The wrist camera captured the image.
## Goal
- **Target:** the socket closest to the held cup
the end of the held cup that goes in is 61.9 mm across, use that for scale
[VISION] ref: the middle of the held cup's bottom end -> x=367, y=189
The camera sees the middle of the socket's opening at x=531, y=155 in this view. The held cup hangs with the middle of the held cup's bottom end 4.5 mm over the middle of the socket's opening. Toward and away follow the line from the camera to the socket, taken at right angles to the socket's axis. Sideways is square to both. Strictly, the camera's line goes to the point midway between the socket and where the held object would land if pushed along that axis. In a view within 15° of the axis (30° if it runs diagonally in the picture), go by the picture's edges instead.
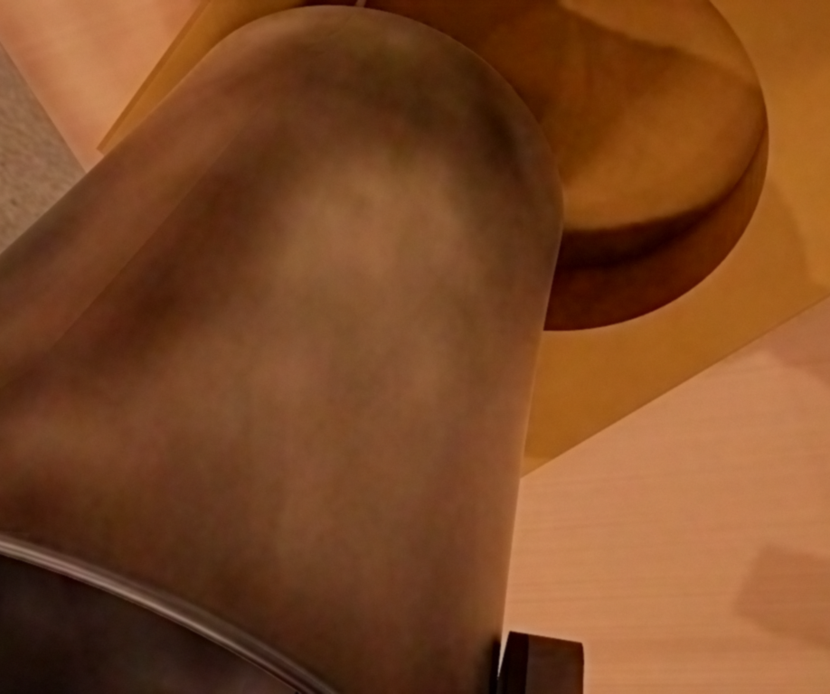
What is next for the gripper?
Move the held cup 20.2 mm right and 14.8 mm closer to the camera. Then guide it straight in.
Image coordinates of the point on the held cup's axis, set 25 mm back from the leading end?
x=315, y=290
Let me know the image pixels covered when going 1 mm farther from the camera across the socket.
6.0
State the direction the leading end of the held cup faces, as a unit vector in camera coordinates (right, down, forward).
[0.23, -0.65, 0.72]
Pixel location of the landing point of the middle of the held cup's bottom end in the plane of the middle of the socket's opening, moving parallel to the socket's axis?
x=376, y=174
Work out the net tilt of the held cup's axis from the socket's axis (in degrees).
1
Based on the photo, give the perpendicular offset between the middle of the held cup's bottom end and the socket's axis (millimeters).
25.0
